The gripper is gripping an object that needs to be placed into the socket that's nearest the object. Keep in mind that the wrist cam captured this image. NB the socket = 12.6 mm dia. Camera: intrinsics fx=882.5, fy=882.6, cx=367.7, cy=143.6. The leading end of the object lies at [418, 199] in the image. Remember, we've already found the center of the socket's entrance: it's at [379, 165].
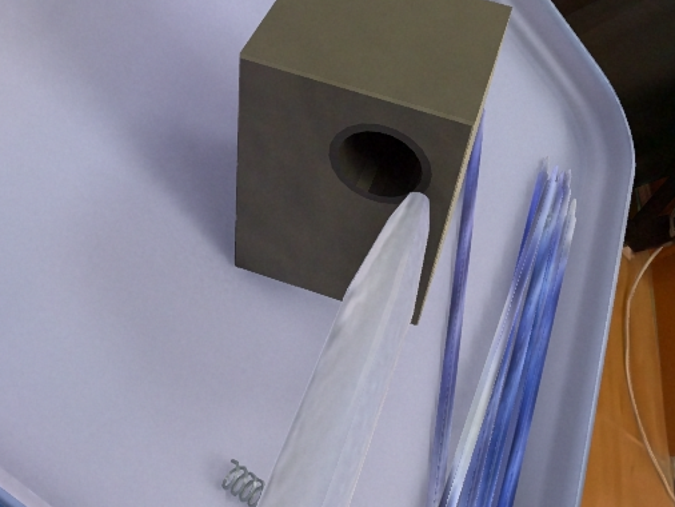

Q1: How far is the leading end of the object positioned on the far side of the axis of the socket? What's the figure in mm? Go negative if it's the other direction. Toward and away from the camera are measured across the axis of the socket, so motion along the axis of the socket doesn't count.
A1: +2.9
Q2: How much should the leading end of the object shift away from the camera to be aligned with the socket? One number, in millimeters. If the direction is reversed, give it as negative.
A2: -2.9
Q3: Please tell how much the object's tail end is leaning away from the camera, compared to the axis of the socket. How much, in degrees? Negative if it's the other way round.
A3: +8
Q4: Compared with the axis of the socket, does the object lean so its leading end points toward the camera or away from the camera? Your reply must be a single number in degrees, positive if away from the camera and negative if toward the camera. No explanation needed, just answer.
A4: -8
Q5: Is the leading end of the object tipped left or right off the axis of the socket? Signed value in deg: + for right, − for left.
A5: 0
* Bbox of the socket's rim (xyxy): [337, 131, 422, 197]
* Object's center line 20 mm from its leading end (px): [374, 315]
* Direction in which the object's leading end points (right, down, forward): [0.32, -0.73, 0.60]
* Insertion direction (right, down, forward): [0.29, -0.64, 0.71]
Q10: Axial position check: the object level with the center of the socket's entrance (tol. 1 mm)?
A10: Yes
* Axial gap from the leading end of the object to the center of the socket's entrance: 0.7 mm
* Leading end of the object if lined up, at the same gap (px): [378, 168]
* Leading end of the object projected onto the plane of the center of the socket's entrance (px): [419, 195]
